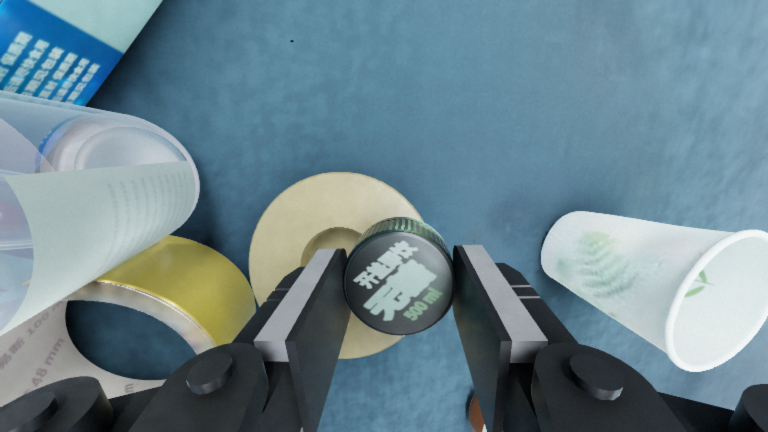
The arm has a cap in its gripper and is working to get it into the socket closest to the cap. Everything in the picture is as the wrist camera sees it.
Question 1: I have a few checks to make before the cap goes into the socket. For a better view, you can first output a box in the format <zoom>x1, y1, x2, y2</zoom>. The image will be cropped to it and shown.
<zoom>230, 42, 620, 432</zoom>
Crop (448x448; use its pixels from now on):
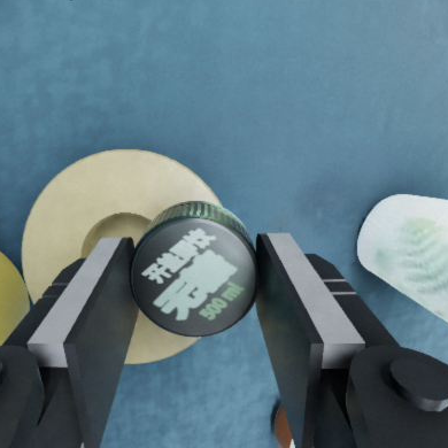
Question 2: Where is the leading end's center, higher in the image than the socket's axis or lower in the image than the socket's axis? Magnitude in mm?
Higher, 6.7 mm
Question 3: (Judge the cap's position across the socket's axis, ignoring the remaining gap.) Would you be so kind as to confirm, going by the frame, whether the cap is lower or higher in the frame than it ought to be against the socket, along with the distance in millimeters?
Higher, 6.7 mm
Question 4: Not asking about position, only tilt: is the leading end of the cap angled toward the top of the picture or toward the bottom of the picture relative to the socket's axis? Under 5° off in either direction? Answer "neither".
Up
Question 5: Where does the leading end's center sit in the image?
(195, 254)
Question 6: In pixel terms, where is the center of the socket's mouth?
(126, 258)
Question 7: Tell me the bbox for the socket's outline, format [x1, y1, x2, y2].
[81, 212, 171, 303]
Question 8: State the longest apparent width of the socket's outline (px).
92 px
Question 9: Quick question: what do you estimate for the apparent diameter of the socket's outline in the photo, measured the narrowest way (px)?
89 px
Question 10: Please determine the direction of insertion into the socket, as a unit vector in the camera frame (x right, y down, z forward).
[0.06, -0.05, 1.00]
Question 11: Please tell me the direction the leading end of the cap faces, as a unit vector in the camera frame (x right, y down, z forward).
[0.07, -0.21, 0.98]
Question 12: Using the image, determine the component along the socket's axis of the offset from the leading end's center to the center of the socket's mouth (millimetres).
22.8 mm
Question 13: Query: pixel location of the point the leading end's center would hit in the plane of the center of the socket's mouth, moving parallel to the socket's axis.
(195, 240)
